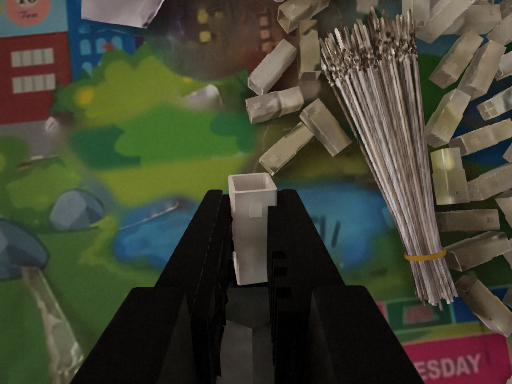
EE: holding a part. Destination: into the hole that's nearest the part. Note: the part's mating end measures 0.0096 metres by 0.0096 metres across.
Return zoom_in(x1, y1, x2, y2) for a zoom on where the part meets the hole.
zoom_in(160, 130, 350, 320)
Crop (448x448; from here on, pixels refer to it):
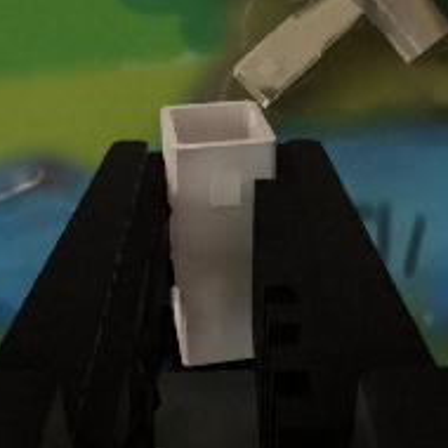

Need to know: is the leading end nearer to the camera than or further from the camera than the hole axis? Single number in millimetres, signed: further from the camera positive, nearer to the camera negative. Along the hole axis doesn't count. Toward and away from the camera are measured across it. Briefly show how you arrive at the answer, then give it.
Leading end at (217, 332), hole at (214, 344)
Gap along the axis ≈ 2.5 mm
Pushed straight in, it lands at (217, 353)
Its miss has a component of 9.2 px nearer to the camera
Scale that way ≈ 4.17 px/mm
Offset = 9.2 / 4.17 = 2.2 mm
Answer: -2.2

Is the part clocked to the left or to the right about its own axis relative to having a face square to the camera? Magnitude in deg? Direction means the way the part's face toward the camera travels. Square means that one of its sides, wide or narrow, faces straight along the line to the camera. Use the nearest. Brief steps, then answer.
Across its leading end, its midline runs from (178, 337) to (255, 327)
Square to the camera, that would run from (178, 333) to (256, 332)
So it's rolled about 9° to the right
Answer: 9° right

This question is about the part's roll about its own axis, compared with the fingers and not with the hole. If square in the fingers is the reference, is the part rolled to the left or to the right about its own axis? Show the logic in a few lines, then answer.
Across its leading end, its midline runs from (178, 337) to (255, 327)
Square in the fingers, that would run from (178, 332) to (256, 332)
So it's rolled about 10° to the right
Answer: right

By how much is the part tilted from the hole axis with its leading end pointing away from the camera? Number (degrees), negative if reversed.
17

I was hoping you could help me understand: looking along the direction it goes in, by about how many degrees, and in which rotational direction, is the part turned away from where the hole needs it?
9° counterclockwise

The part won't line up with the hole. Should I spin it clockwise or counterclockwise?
Spin it 9° clockwise.
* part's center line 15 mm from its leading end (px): (216, 220)
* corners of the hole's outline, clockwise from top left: (166, 322), (262, 320), (271, 369), (158, 372)
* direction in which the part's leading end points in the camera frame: [0.00, 0.89, 0.45]
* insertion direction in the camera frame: [0.01, 0.99, 0.17]
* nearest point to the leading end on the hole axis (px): (214, 324)
